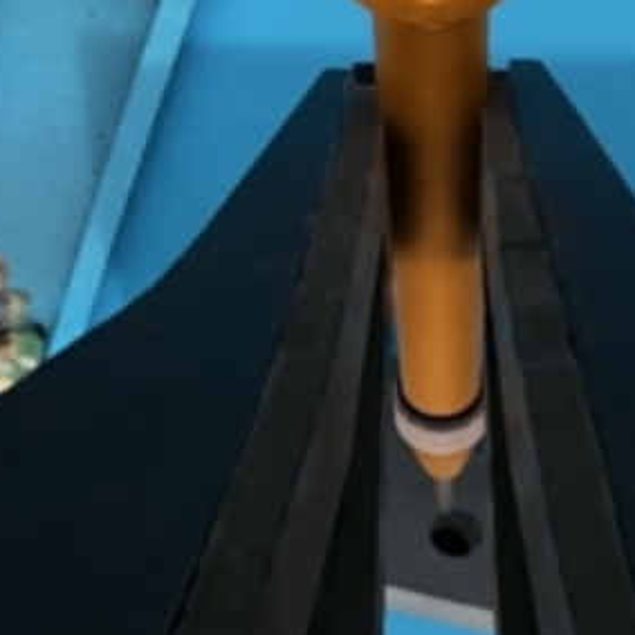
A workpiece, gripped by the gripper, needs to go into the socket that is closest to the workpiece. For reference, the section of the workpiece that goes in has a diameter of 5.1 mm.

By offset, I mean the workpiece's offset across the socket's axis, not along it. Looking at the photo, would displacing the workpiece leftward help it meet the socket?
No

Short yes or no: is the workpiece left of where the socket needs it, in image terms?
Yes

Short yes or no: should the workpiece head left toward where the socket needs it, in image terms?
No

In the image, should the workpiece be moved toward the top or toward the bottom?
Bottom

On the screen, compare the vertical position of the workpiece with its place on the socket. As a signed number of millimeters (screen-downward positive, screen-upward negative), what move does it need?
+2.8 mm

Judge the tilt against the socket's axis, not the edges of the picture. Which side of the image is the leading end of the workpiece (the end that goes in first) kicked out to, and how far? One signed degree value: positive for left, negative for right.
-5°

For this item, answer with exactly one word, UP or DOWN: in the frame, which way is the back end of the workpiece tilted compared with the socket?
UP

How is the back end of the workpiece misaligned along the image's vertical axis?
Tilted up

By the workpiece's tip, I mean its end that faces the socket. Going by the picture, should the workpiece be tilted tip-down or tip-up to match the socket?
tip-up
